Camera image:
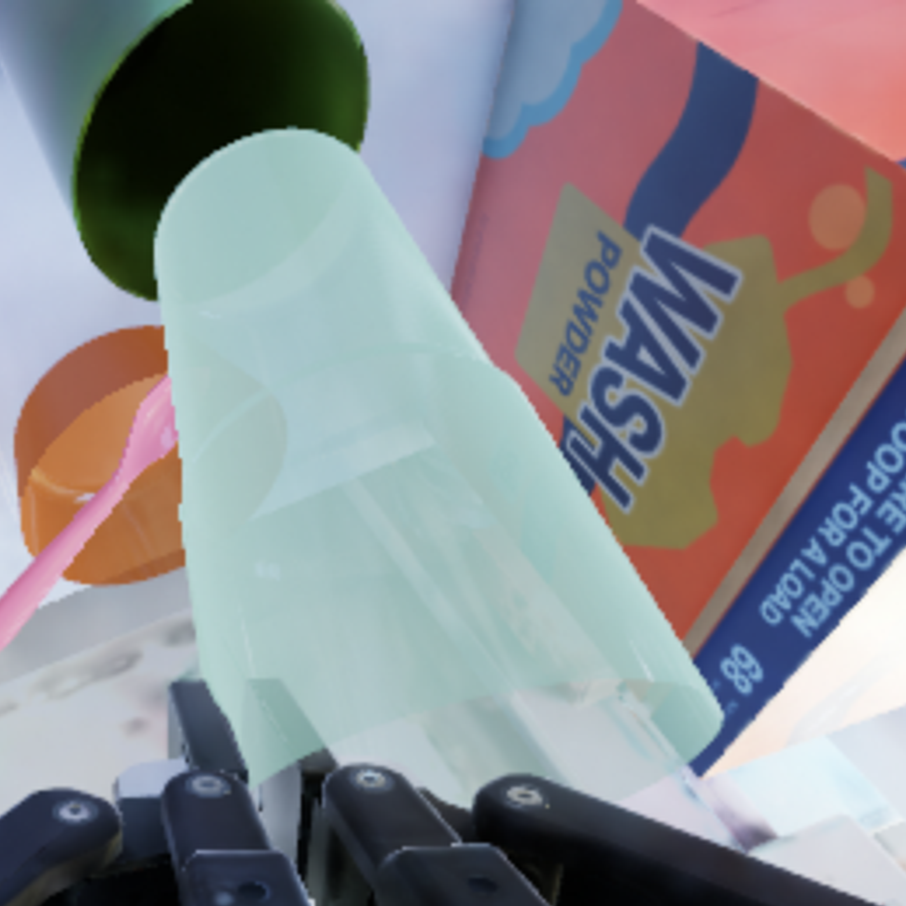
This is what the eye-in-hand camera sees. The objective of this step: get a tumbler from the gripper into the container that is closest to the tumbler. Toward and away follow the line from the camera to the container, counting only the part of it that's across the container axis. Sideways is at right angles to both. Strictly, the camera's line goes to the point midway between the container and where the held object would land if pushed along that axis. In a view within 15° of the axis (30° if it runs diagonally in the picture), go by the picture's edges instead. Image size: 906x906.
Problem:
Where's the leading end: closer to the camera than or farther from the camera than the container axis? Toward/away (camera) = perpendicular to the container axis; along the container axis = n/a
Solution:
farther

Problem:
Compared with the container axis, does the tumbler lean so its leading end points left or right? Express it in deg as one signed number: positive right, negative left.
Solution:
+13

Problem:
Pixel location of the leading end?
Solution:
(260, 230)

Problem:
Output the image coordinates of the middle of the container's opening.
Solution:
(222, 159)

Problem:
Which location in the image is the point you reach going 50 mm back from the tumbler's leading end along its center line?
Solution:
(312, 377)

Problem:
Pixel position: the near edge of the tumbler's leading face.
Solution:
(201, 158)

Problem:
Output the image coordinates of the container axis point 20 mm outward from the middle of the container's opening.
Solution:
(259, 201)

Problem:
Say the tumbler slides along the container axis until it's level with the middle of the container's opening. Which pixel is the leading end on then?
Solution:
(236, 200)

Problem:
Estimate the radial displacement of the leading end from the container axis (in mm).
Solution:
12.5 mm
